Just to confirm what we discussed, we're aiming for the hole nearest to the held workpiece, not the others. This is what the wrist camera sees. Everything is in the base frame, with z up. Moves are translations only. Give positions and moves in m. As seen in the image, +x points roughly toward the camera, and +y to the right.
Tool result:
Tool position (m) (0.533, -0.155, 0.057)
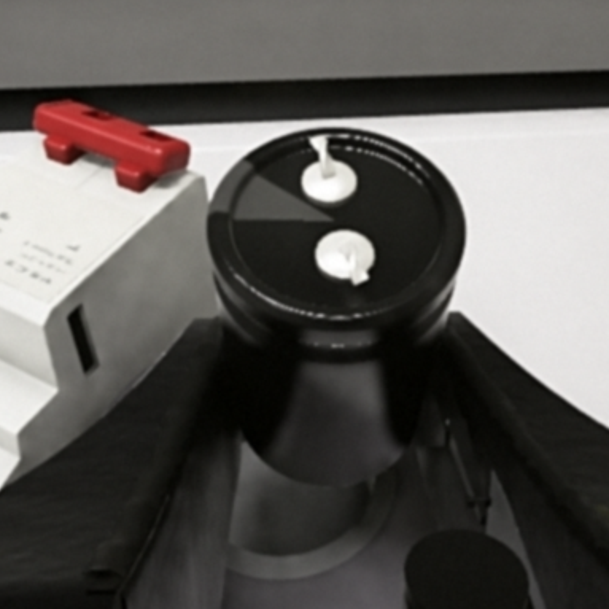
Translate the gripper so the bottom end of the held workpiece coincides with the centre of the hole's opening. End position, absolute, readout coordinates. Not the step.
(0.533, -0.162, 0.038)

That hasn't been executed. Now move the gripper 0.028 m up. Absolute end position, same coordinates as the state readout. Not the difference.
(0.533, -0.155, 0.085)
